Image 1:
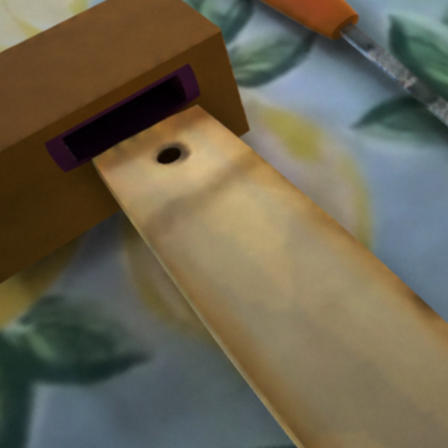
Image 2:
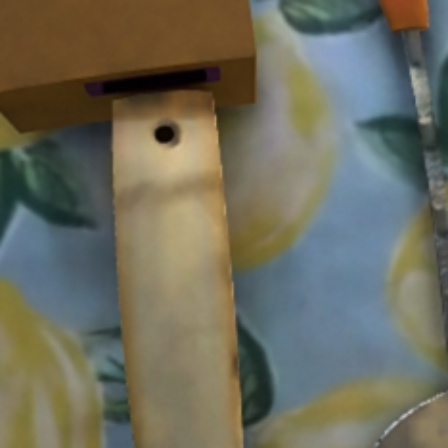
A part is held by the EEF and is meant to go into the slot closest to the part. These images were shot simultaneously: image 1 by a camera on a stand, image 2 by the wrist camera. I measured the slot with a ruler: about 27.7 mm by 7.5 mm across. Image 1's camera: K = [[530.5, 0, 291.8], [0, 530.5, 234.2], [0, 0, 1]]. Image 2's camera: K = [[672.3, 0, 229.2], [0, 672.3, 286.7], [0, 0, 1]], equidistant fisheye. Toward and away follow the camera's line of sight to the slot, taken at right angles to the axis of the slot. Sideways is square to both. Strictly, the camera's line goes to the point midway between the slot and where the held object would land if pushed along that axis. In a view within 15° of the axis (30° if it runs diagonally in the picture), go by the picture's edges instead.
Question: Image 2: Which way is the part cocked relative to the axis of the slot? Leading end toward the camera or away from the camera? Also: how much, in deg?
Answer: away, 4 degrees
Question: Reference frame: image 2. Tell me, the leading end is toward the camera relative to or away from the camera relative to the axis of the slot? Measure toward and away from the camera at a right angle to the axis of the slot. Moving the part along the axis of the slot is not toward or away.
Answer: away
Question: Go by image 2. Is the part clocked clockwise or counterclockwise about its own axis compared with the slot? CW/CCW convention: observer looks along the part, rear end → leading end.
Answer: clockwise
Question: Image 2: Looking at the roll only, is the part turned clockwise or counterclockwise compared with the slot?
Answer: clockwise
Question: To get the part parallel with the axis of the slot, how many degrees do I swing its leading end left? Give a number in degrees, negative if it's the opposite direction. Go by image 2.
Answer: 0
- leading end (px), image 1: [146, 140]
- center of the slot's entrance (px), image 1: [128, 119]
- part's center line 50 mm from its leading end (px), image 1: [272, 272]
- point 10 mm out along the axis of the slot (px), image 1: [149, 142]
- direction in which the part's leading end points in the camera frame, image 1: [-0.58, -0.54, 0.61]
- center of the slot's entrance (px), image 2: [152, 82]
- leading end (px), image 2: [160, 95]
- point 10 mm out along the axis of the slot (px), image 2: [155, 117]
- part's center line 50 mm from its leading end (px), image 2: [175, 281]
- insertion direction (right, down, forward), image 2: [-0.10, -0.98, 0.14]
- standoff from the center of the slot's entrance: 0.0013 m
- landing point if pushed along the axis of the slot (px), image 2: [160, 91]
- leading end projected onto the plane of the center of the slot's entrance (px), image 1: [143, 137]
